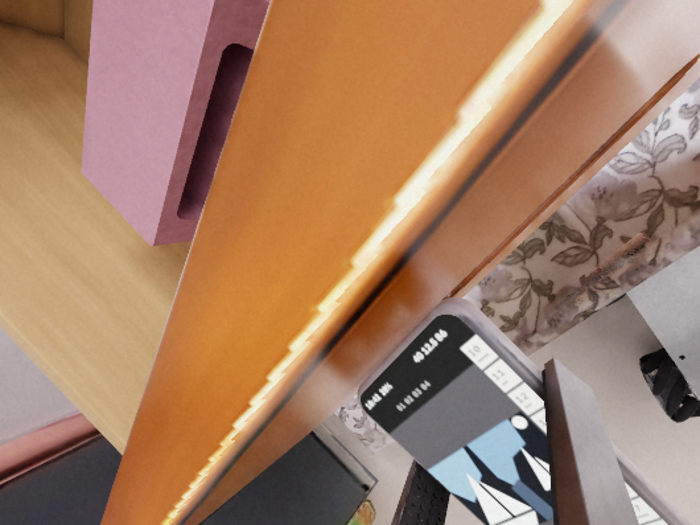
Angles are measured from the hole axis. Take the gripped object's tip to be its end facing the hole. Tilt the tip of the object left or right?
Right

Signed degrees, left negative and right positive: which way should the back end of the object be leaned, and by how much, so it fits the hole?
-4°

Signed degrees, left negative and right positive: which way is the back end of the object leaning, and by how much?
+4°

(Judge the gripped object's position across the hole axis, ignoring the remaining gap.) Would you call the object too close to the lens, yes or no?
No

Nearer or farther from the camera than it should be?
farther
